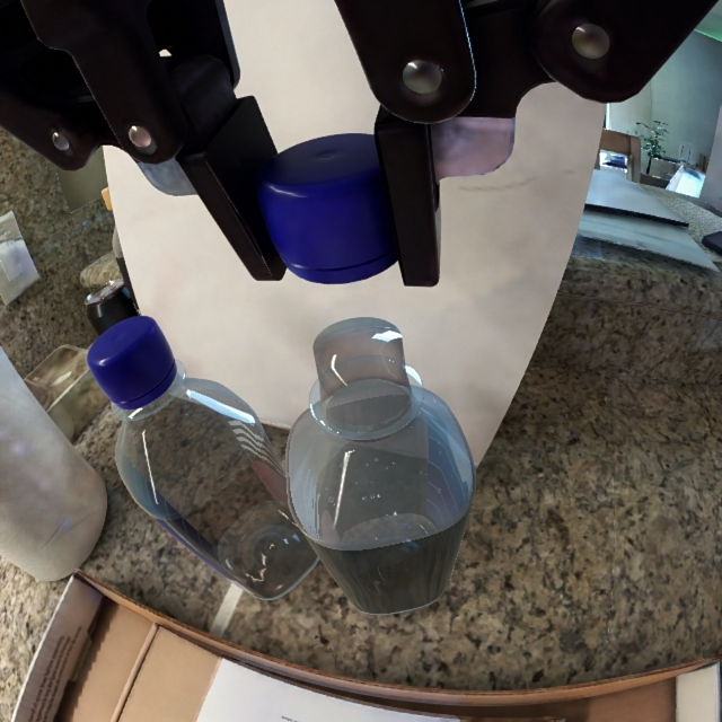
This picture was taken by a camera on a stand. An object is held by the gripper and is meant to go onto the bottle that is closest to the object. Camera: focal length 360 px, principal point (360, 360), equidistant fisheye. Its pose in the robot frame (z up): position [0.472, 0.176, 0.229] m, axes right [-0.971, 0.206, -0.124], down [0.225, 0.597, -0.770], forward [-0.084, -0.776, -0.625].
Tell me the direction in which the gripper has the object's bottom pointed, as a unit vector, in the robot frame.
[-0.07, -0.25, -0.96]
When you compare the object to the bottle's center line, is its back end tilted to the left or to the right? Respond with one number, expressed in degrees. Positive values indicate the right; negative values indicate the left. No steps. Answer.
-2
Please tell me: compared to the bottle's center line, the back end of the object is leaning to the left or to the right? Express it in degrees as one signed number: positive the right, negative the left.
-2
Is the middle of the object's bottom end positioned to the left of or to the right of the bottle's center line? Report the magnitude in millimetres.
Right, 1 mm
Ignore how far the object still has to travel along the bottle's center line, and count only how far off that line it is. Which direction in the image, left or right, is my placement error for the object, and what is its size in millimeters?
Right, 1 mm
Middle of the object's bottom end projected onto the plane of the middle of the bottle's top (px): (359, 334)
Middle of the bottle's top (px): (357, 340)
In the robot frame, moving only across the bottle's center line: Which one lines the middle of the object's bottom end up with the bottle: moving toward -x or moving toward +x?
+x
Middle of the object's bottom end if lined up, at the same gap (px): (342, 248)
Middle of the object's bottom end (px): (345, 243)
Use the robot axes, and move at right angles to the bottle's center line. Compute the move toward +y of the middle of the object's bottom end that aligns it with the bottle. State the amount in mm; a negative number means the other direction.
2
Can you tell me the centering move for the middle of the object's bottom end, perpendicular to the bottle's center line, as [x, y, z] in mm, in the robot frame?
[1.3, 2.5, 0.0]
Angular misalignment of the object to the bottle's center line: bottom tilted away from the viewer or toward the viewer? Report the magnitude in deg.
Away, 15 deg
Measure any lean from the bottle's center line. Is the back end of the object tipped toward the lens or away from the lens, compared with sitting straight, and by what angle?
Toward the lens, 15°
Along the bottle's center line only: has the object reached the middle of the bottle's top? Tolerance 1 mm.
No
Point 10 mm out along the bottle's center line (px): (351, 306)
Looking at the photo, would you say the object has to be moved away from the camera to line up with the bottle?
No
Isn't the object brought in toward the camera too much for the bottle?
No
